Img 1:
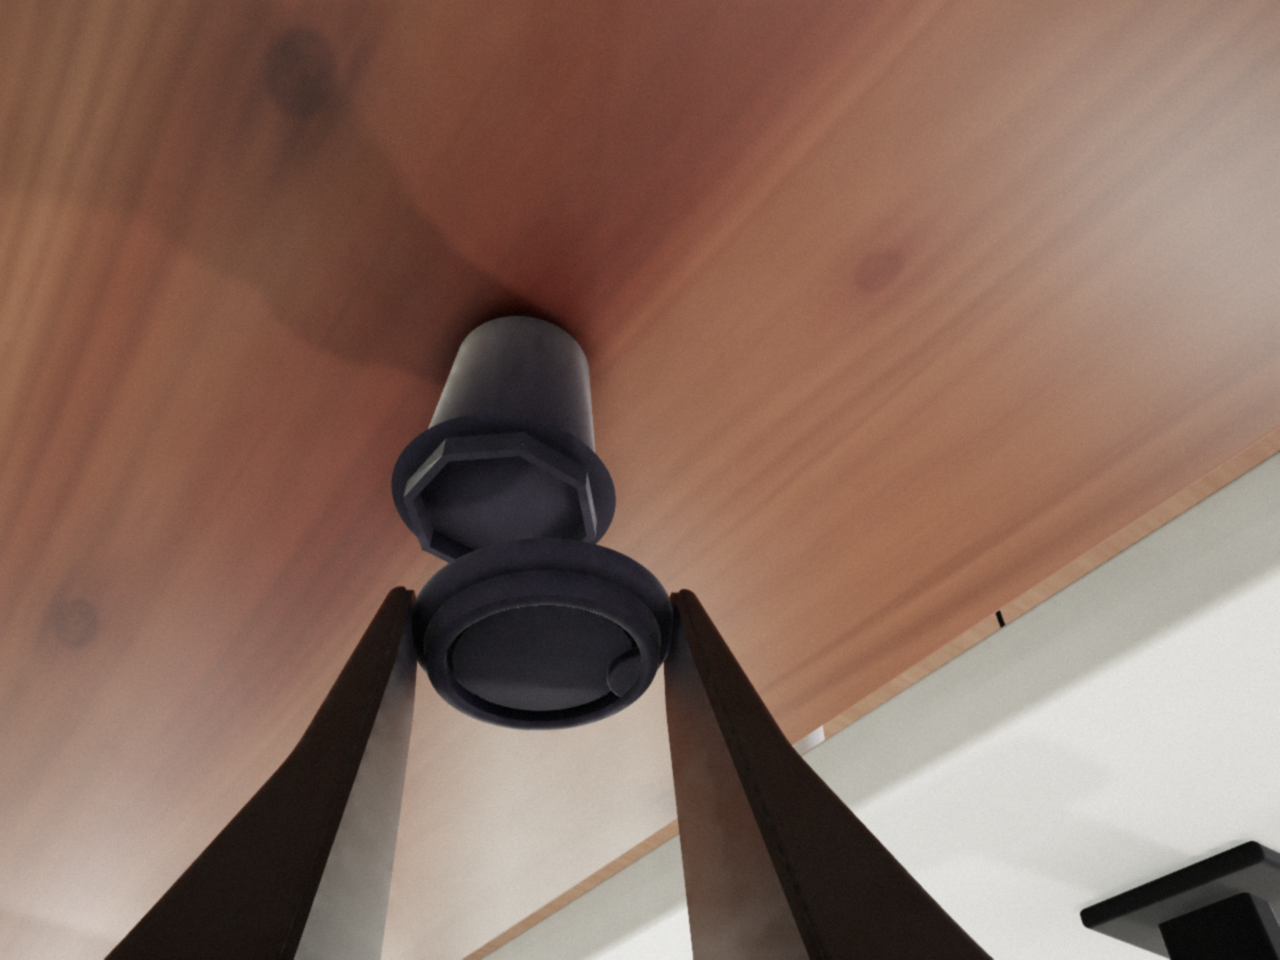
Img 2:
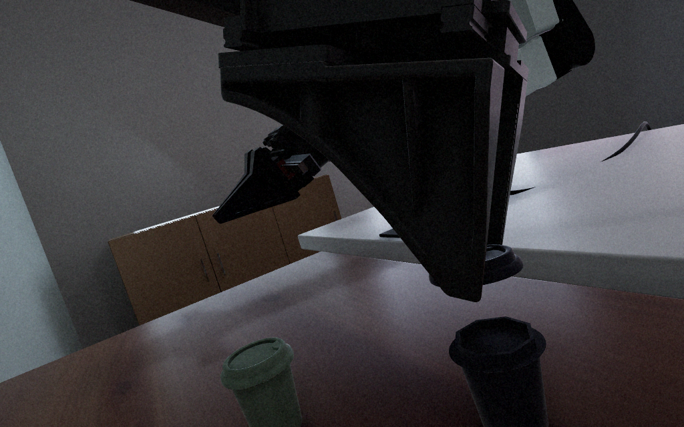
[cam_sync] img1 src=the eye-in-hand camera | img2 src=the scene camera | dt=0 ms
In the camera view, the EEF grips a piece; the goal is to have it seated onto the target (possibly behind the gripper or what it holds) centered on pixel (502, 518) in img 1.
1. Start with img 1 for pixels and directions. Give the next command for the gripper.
Tilt the piece's back end 4° left, pivoting on its leading end. Move the piece 8 mm left and 4 mm to the far side. Then push it straight on.
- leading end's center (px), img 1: (543, 625)
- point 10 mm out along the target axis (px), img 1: (495, 566)
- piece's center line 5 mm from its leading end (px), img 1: (543, 655)
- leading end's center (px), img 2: (474, 272)
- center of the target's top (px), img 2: (492, 334)
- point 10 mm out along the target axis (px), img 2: (486, 310)
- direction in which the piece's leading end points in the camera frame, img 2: [0.24, 0.97, 0.06]
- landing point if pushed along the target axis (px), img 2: (488, 324)
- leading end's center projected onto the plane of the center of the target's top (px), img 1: (554, 508)
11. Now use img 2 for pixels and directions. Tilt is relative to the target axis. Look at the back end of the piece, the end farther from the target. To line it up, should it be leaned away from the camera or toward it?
Toward it
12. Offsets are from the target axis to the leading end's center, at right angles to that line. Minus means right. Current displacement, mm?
1 mm
